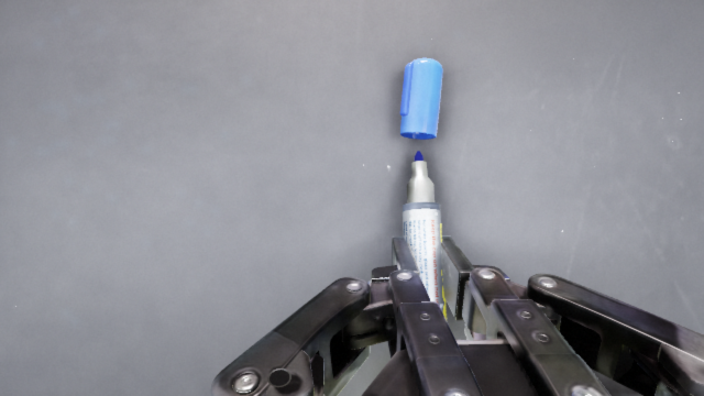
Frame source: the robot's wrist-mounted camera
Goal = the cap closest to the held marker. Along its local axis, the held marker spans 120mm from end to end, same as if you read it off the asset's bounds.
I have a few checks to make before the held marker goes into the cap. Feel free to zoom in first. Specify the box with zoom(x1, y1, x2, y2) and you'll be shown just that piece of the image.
zoom(380, 100, 500, 220)
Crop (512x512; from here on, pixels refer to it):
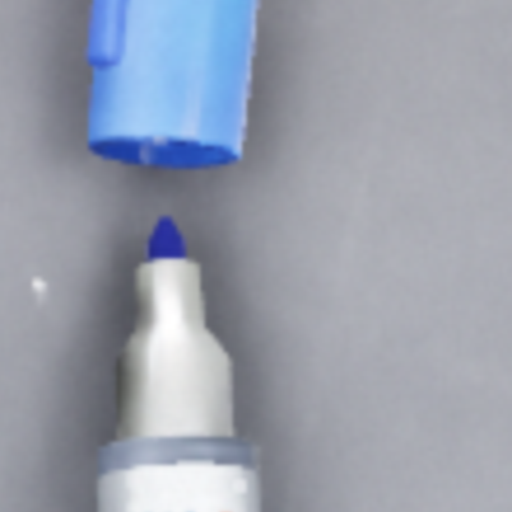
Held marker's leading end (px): (164, 217)
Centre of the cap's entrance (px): (163, 153)
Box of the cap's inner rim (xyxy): [105, 141, 221, 164]
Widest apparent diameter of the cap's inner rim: 116 px
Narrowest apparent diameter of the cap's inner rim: 22 px
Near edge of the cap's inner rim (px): (164, 142)
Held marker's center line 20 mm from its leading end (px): (172, 385)
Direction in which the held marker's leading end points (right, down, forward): [-0.01, -0.98, 0.21]
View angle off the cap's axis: 79°
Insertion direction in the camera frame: [0.10, -1.00, 0.00]
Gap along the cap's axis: 7 mm
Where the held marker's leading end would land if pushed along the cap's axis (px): (170, 157)
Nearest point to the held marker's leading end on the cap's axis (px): (157, 214)
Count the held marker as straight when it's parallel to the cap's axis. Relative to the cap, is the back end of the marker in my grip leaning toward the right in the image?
Yes
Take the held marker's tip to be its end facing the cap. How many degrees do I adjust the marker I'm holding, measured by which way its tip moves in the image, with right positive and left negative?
8°
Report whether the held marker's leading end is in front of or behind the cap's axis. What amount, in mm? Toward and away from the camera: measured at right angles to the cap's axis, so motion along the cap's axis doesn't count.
Hard to tell from this view: somewhere between 3 mm in front and 9 mm behind. I'd look again from closer, or from another side.
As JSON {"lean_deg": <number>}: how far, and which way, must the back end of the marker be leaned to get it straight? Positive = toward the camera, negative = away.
{"lean_deg": -11}
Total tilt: 14°
